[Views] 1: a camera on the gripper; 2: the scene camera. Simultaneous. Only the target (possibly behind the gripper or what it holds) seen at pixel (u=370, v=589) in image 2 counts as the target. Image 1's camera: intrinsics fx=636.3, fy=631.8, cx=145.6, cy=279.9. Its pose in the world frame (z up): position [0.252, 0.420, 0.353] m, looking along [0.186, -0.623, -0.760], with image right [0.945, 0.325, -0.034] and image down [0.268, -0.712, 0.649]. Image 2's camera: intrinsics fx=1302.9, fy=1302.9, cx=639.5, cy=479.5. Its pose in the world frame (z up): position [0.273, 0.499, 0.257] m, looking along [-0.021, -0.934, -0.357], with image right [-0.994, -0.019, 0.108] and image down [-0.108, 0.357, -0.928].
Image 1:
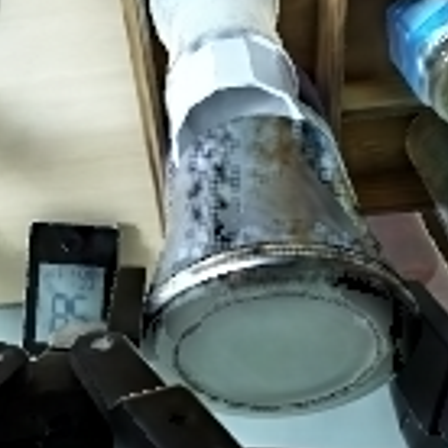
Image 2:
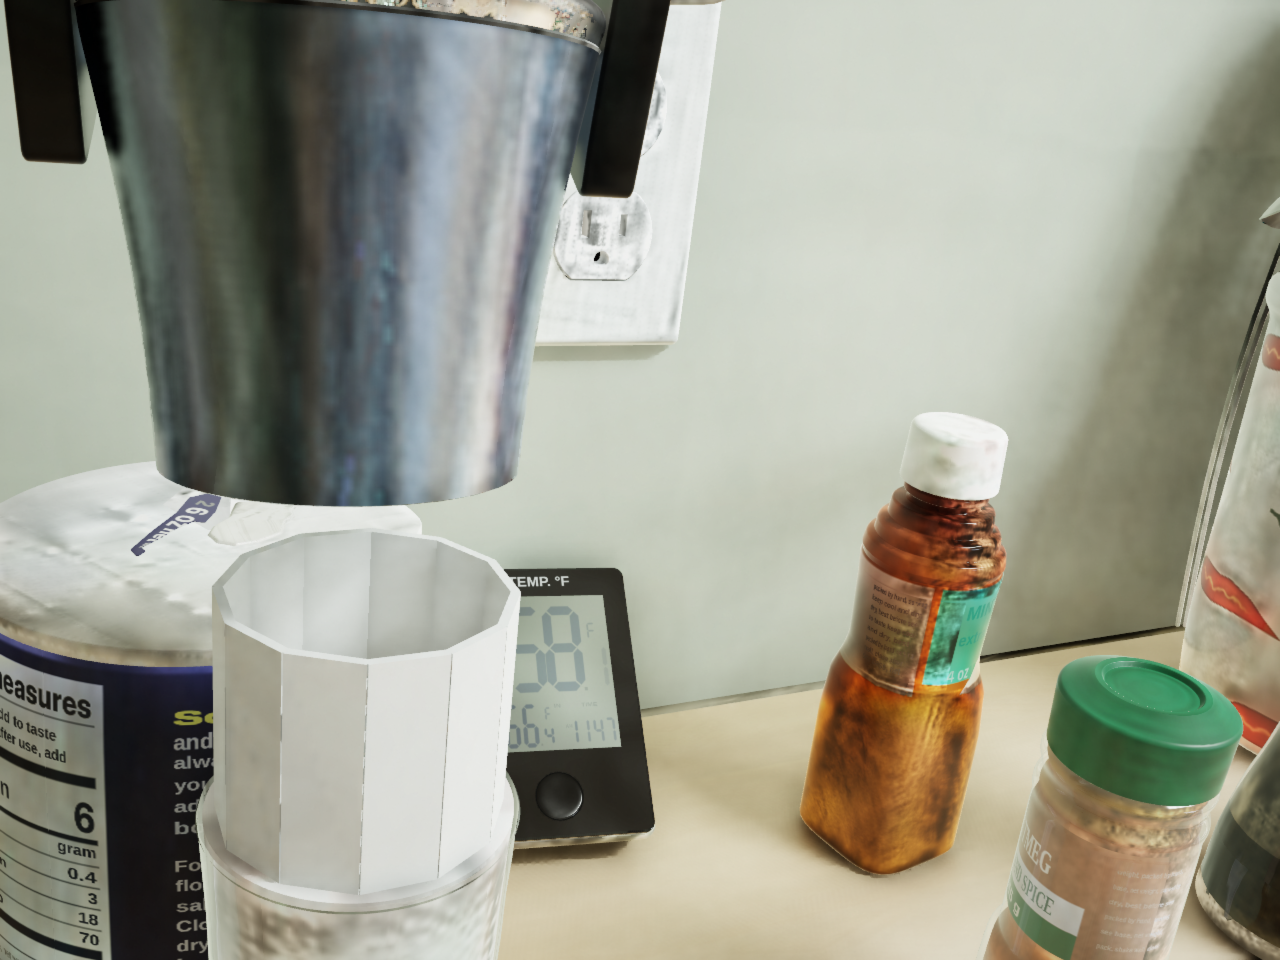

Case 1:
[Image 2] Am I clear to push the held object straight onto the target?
No. Swing the held object's rear end 8.8 degrees closer to the camera, pivoting on its leading end. Shift the held object 4.2 mm right and 2.4 mm closer to the camera. Then slide it straight on.
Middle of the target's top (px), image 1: (238, 144)
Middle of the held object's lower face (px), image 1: (254, 182)
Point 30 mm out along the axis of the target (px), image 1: (246, 196)
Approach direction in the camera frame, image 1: [0.03, -0.65, 0.76]
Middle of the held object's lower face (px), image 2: (342, 464)
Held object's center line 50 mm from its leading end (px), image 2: (347, 79)
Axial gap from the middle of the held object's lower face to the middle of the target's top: 17.5 mm
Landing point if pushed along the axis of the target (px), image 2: (339, 581)
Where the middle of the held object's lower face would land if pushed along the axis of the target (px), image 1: (249, 152)
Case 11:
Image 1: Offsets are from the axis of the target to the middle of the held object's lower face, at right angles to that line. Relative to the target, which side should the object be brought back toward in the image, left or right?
Left
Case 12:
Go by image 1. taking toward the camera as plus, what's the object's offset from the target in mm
-3.7 mm
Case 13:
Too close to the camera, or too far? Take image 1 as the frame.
Too far.
